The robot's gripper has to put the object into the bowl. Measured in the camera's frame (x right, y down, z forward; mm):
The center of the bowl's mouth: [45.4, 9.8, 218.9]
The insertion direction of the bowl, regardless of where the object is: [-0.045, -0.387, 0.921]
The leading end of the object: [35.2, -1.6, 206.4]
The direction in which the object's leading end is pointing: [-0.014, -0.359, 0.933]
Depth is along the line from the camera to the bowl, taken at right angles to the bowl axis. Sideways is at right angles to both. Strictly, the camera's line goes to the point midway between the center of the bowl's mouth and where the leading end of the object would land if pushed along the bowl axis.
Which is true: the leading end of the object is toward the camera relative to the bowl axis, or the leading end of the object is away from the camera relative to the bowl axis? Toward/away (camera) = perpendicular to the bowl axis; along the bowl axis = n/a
toward
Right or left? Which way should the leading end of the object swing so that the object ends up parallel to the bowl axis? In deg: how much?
left, 1 degree
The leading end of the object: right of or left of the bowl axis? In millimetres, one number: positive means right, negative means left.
-1.5
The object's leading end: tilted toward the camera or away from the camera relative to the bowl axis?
away
